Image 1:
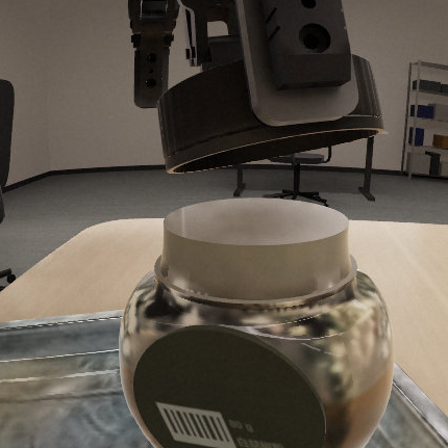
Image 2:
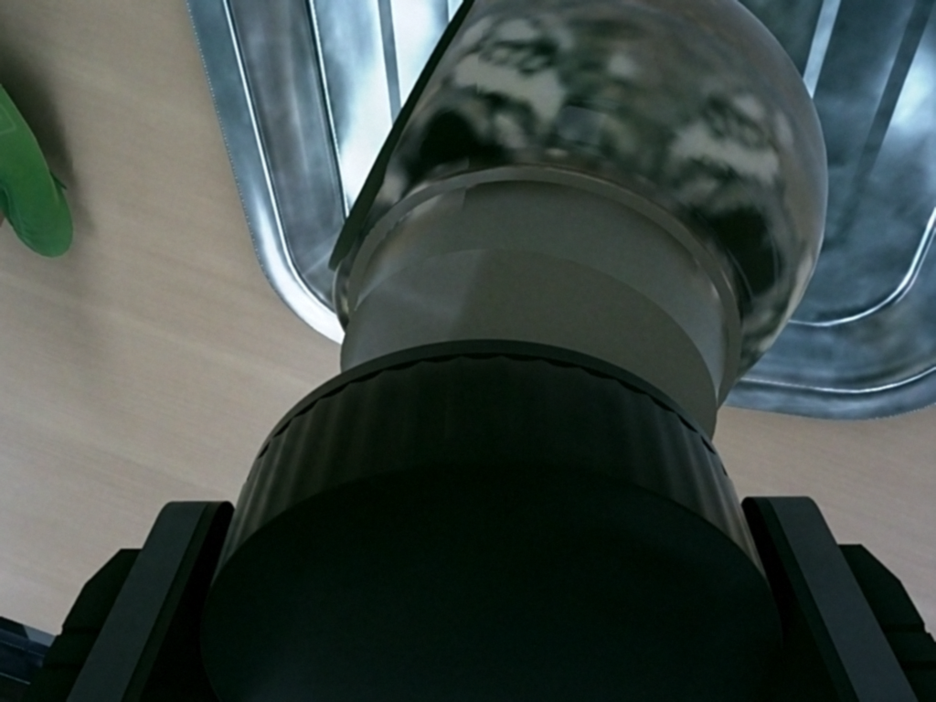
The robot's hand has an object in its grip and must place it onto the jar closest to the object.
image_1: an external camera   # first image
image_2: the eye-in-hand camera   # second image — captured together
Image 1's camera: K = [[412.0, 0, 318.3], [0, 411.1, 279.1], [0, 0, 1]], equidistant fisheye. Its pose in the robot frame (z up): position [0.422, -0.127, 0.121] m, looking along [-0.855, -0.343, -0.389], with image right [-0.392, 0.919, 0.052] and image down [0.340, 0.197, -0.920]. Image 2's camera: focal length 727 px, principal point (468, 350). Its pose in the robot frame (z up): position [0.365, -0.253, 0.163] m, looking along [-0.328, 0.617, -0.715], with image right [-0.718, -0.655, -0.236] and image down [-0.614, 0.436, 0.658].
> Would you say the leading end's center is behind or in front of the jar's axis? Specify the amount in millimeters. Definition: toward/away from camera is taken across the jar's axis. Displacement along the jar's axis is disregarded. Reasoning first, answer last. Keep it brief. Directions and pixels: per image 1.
Image 1: leading end at (275, 150), jar at (256, 216)
Image 2: leading end at (486, 541), jar at (517, 407)
Let g be the gap along the axis, d the offset away from image 1's camera, and s the offset to the right in image 1
s ≈ 5.3 mm
In image 1 it looks 19.2 mm out along the axis: 0.97 g + 0.25 d - 0.01 s = 19.2
In image 2 it looks 0.5 mm across the axis (right is positive): 1.0 d - 0.09 s = 0.5
Solving: g = 19.6 mm, d = 1.0 mm
=> Behind, 1.0 mm

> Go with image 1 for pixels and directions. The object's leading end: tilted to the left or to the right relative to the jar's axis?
Right

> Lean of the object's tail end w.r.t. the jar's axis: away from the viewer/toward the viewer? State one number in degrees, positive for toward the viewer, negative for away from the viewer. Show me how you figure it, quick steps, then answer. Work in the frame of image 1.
If it were straight, the object would be seen about 85° from end-on
It's seen about 95° from end-on
Its tail end leans 95 - 85 = 10° away from the viewer, so its leading end points toward the viewer
=> -10

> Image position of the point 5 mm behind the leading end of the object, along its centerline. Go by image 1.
(272, 134)

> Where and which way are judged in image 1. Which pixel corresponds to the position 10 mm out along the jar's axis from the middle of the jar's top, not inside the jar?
(256, 183)

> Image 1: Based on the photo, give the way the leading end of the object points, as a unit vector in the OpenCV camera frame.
[0.18, 0.95, 0.25]

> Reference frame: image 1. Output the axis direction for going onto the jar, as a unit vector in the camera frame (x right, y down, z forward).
[-0.05, 0.92, 0.39]

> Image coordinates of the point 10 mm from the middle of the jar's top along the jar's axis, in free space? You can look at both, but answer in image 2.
(504, 459)

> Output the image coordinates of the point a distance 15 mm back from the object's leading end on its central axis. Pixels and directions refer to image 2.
(486, 641)

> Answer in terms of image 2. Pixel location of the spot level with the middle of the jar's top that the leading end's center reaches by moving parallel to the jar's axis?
(514, 431)

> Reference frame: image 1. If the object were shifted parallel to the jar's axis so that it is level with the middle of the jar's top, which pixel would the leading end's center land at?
(274, 215)

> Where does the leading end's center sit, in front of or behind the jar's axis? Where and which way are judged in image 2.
Behind

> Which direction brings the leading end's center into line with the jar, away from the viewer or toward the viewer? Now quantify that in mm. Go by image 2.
Toward, 5.4 mm
